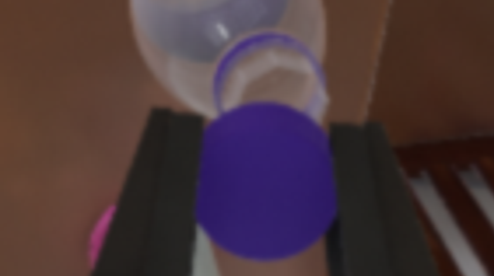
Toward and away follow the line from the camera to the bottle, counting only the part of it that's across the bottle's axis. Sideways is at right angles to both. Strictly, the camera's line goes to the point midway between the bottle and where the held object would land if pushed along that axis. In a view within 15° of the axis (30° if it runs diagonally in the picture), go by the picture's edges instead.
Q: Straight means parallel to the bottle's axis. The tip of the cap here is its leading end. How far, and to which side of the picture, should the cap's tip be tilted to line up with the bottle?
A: 12° to the left
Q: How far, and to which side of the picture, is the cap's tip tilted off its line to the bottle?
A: 12° to the right
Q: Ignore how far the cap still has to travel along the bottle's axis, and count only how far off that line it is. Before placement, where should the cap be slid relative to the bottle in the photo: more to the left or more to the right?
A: It should be slid more to the right.
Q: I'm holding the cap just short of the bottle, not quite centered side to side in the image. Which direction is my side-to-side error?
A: Leftward.
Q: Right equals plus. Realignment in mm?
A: 10 mm
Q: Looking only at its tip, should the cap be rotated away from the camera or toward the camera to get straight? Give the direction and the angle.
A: Toward the camera, 6°
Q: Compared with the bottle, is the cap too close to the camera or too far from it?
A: Too close
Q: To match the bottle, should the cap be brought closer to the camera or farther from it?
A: Farther
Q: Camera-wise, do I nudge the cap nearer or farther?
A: farther
